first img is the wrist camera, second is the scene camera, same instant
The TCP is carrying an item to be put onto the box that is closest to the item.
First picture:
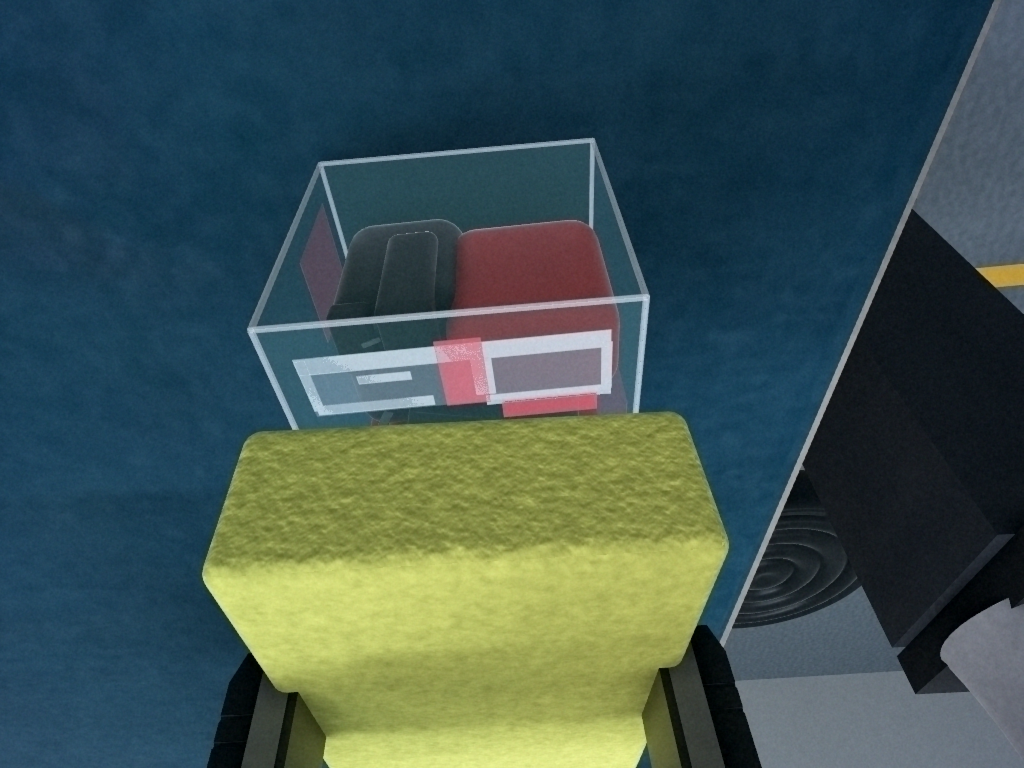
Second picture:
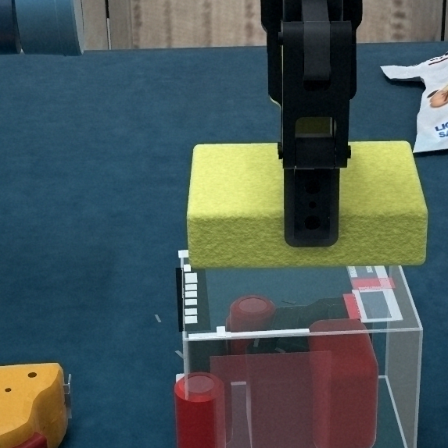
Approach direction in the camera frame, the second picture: [0.02, 0.89, 0.46]
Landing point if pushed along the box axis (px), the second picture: (304, 287)
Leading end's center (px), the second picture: (304, 229)
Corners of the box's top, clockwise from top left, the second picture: (174, 249), (393, 239), (424, 328), (176, 339)
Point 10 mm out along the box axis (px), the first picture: (476, 512)
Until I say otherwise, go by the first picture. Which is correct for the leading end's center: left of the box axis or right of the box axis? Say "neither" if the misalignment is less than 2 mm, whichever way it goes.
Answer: neither
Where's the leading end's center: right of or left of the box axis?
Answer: Right
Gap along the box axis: 2.9 cm
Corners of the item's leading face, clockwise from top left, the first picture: (246, 425), (682, 404), (617, 659), (356, 676)
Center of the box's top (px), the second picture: (292, 286)
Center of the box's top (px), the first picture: (476, 479)
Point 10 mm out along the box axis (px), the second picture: (292, 266)
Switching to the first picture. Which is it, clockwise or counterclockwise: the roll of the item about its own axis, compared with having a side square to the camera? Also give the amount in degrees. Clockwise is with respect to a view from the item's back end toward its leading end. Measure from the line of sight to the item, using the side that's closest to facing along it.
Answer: 2° counterclockwise
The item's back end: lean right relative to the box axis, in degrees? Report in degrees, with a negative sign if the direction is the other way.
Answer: 1
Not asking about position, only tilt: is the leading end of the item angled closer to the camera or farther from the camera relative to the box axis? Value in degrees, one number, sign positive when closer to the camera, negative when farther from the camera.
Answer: 0
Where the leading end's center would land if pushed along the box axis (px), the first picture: (479, 465)
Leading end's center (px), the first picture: (480, 573)
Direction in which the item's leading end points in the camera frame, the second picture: [0.02, 0.88, 0.48]
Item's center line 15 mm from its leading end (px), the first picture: (482, 643)
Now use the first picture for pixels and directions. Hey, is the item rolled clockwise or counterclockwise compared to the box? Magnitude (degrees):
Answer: 4° clockwise
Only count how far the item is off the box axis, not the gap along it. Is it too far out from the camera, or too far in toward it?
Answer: Too far in toward the camera, 5 mm.
